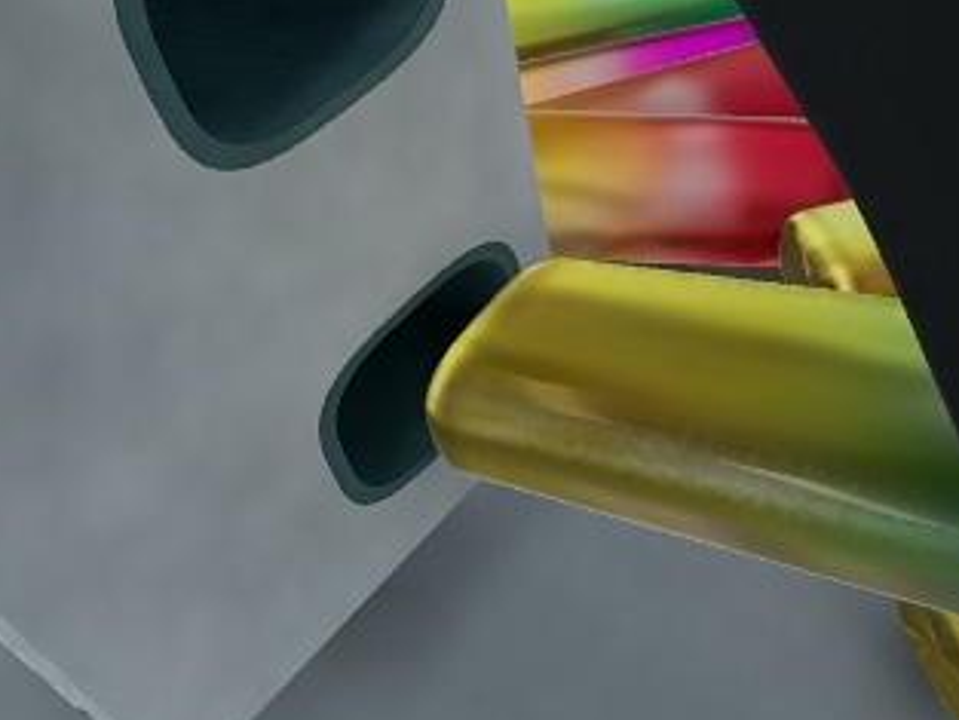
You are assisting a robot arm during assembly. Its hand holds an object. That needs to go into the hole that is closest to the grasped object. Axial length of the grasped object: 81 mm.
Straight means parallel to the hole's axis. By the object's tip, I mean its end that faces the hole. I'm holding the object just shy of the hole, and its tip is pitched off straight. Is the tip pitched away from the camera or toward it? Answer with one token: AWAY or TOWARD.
TOWARD

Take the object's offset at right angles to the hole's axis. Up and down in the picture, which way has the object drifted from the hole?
Up

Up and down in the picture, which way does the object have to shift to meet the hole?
Down

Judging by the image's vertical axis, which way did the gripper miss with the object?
Up

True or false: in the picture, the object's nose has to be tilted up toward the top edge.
True

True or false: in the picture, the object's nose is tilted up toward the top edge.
False

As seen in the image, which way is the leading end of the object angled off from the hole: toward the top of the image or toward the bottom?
bottom

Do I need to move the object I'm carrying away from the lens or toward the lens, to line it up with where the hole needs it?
I need to move it away from the lens.

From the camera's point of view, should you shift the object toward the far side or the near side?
The far side
